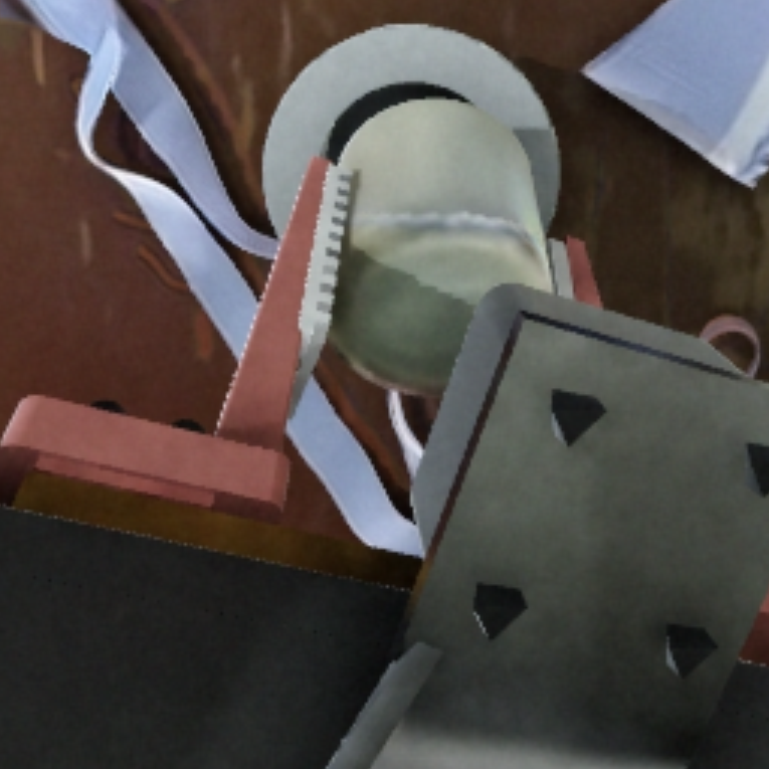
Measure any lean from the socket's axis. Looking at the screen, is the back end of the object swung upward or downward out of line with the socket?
downward

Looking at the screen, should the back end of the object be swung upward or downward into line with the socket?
upward

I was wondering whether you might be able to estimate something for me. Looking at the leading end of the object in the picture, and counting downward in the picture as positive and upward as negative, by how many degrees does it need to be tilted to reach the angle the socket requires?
+21°

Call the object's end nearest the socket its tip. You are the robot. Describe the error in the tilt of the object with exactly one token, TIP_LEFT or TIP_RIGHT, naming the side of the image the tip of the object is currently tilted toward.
TIP_RIGHT

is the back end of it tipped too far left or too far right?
left

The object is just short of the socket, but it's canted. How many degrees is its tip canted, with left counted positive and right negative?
-2°

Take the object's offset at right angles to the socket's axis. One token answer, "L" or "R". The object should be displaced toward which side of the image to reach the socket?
L

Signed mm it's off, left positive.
-4 mm
